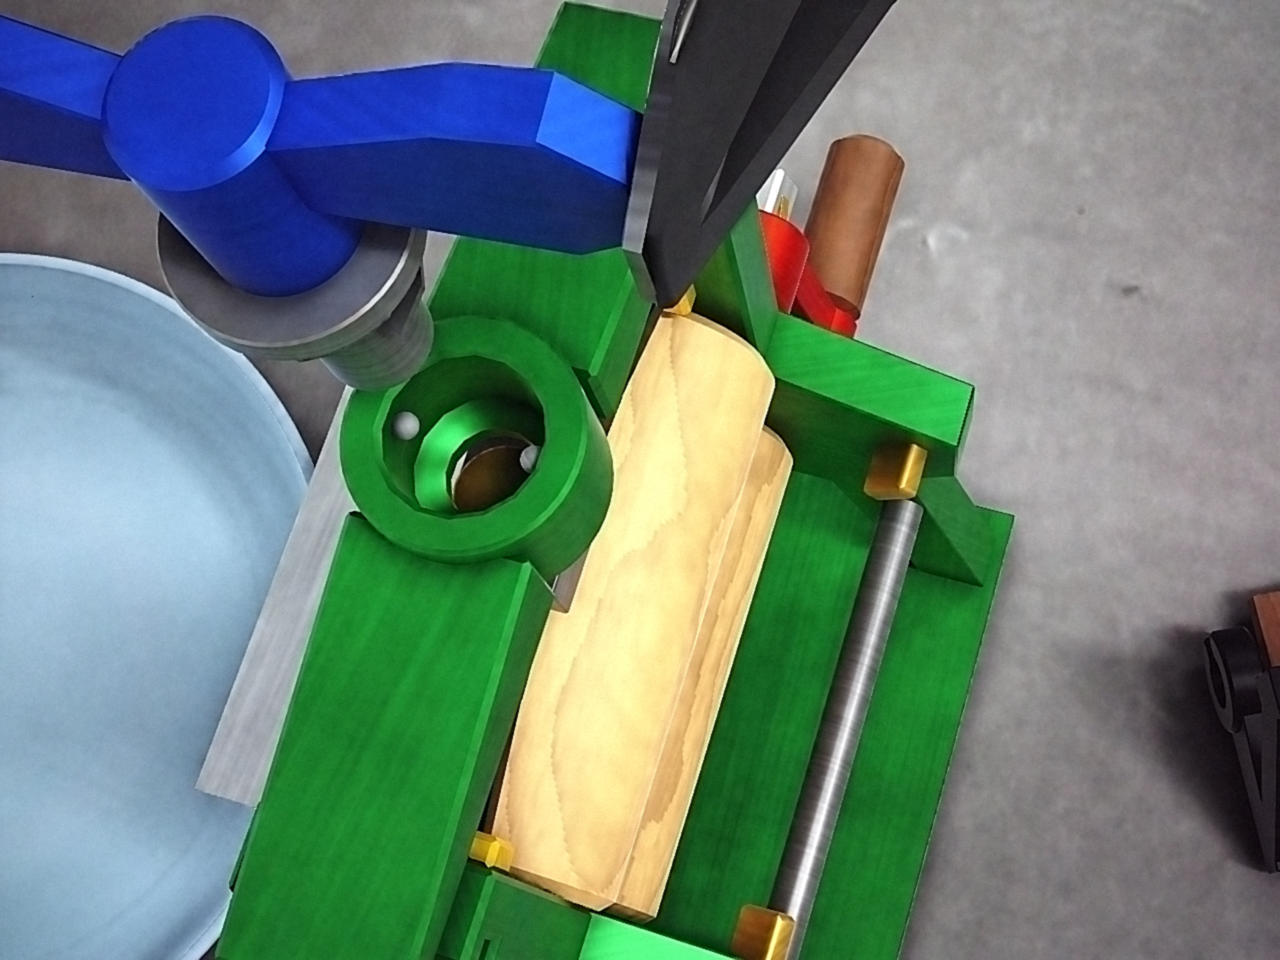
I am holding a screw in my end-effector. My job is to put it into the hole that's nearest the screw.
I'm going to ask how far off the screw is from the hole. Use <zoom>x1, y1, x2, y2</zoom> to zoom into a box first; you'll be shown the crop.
<zoom>80, 80, 670, 670</zoom>
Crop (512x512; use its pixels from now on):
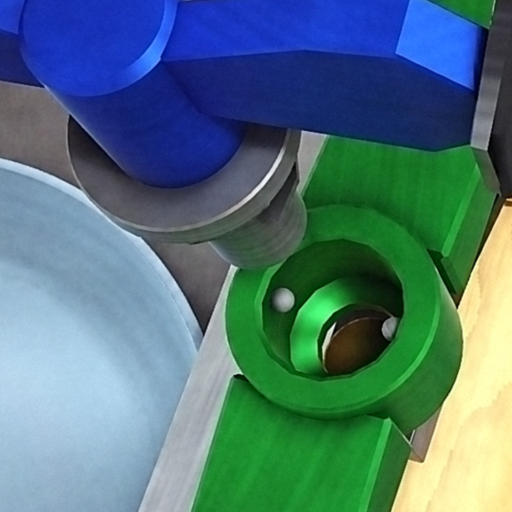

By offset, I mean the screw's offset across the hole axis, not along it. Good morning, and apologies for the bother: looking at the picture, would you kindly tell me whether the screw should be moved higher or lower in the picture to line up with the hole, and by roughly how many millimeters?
Lower, by 1.6 mm

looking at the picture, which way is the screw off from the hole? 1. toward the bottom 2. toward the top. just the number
2

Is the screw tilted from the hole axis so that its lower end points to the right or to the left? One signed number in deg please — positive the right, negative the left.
-1

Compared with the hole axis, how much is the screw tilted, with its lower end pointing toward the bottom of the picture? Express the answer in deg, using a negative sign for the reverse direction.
-1

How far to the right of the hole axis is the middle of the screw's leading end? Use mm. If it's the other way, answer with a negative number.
-2.4

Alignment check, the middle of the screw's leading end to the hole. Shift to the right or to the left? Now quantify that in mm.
2.4 mm right

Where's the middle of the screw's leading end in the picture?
(261, 227)

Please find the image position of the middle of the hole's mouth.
(331, 305)

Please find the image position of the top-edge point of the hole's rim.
(333, 235)

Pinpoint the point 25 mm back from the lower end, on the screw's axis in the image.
(194, 141)

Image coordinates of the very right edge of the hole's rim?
(404, 301)

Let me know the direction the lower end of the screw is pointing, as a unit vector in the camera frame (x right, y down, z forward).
[0.14, 0.28, 0.95]

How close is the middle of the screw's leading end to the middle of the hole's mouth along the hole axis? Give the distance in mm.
24.5 mm

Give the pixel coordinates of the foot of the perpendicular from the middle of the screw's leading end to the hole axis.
(280, 238)

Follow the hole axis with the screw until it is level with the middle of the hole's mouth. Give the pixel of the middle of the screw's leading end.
(314, 295)

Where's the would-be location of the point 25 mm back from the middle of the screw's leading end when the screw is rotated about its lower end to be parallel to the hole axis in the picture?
(192, 137)
